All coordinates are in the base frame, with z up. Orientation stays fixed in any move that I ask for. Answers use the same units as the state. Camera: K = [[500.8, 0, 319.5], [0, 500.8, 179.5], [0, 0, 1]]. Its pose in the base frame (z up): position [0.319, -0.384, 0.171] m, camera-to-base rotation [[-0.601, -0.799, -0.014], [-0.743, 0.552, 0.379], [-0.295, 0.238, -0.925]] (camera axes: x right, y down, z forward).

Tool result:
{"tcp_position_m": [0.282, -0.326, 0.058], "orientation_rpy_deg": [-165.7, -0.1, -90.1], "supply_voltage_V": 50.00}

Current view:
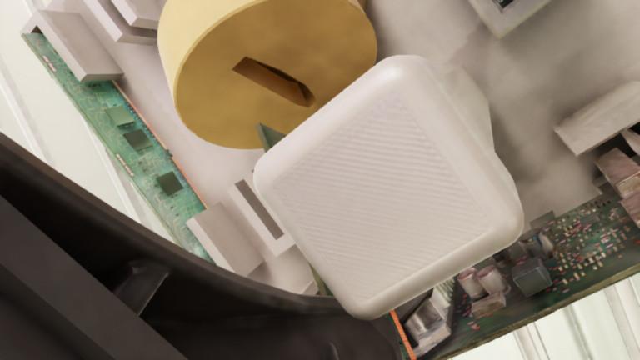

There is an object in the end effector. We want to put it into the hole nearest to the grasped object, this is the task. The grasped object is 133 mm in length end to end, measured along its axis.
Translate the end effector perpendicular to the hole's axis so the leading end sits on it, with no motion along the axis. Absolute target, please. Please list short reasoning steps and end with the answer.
Now at [0.282, -0.326, 0.058]
Move by [0.001, -0.006, 0.002]
x: 0.282 + 0.001 = 0.283
y: -0.326 - 0.006 = -0.332
z: 0.058 + 0.002 = 0.060
Answer: [0.283, -0.332, 0.060]

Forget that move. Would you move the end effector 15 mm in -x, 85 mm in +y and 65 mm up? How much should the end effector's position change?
[-0.015, 0.085, 0.065]
